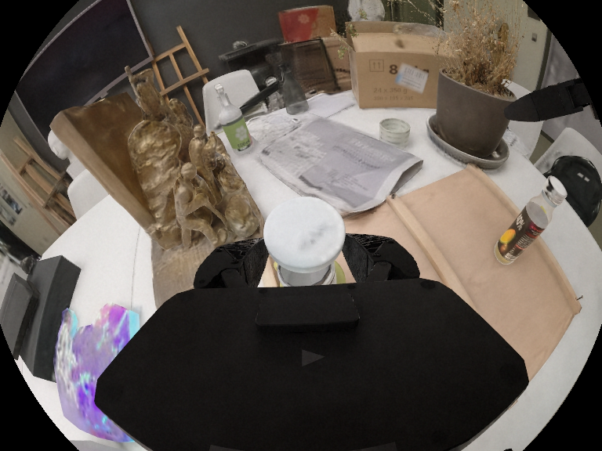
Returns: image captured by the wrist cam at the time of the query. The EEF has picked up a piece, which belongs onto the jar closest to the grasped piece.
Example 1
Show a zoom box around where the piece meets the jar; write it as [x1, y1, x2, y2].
[240, 180, 370, 310]
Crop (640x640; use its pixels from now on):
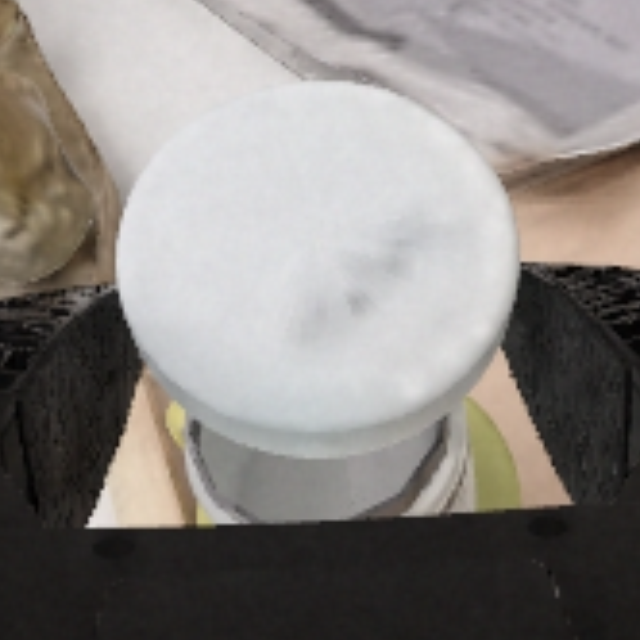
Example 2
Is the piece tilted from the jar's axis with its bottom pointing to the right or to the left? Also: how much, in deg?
left, 7°
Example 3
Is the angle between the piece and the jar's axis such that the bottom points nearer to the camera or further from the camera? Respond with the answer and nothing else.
further
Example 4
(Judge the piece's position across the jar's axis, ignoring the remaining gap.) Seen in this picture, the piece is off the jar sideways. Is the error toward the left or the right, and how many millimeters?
Toward the right, 9 mm
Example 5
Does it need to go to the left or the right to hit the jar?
left
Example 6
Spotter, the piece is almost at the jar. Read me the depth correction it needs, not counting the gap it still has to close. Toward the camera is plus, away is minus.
-5 mm
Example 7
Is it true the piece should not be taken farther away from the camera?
No
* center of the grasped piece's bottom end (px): [318, 272]
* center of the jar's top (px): [313, 406]
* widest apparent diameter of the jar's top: 271 px
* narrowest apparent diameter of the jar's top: 236 px
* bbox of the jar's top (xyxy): [183, 292, 447, 532]
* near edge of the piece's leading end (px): [382, 448]
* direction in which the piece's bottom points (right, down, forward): [0.04, 0.51, 0.86]
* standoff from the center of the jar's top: 0.050 m
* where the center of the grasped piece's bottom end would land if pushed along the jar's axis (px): [363, 413]
